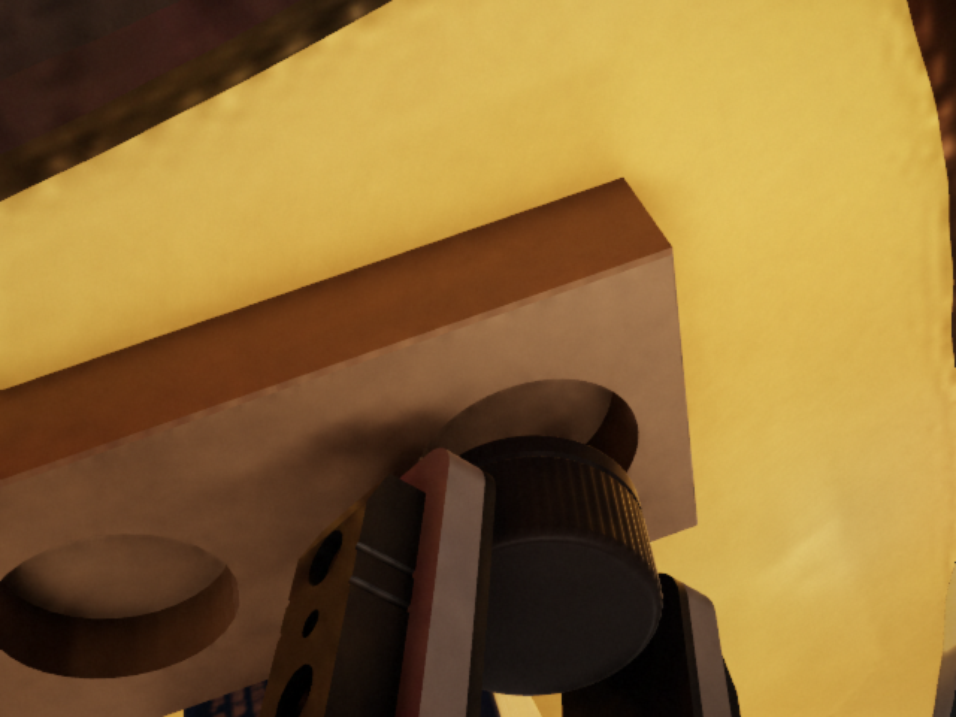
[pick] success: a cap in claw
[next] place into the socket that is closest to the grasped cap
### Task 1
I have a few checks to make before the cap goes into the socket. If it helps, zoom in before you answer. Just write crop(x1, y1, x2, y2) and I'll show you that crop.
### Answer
crop(310, 250, 720, 660)
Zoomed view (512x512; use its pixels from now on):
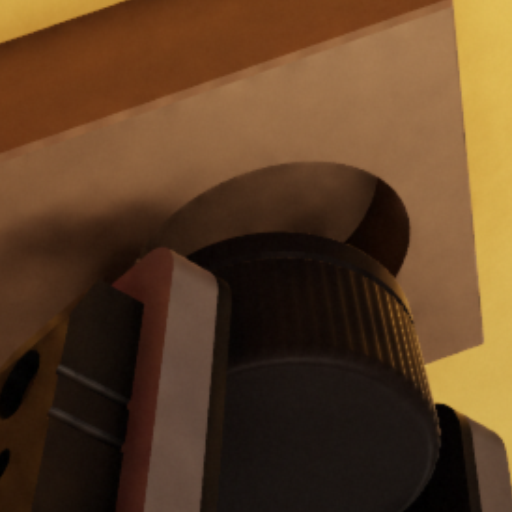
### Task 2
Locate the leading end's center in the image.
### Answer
(270, 338)
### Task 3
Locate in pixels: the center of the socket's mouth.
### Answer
(271, 270)
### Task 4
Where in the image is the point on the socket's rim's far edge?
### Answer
(301, 349)
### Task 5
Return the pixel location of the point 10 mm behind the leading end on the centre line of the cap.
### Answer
(278, 409)
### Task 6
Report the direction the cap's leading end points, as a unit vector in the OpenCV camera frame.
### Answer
[-0.05, -0.57, 0.82]
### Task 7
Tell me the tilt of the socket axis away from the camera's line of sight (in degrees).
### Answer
51
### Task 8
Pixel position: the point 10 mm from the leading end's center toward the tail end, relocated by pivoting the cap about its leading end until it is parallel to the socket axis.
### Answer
(299, 414)
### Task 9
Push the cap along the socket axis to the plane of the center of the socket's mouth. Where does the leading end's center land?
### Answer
(250, 285)
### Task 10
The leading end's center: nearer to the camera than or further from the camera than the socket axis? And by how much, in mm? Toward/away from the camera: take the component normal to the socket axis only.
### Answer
1 mm further
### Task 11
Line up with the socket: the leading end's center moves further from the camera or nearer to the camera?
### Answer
Nearer
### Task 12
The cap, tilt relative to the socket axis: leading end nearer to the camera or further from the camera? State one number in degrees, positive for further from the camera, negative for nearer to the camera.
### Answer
10
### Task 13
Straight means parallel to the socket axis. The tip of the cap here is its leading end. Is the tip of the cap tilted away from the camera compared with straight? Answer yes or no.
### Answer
yes
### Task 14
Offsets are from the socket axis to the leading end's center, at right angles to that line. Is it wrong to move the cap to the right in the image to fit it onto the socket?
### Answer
No
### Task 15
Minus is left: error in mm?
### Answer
-3 mm
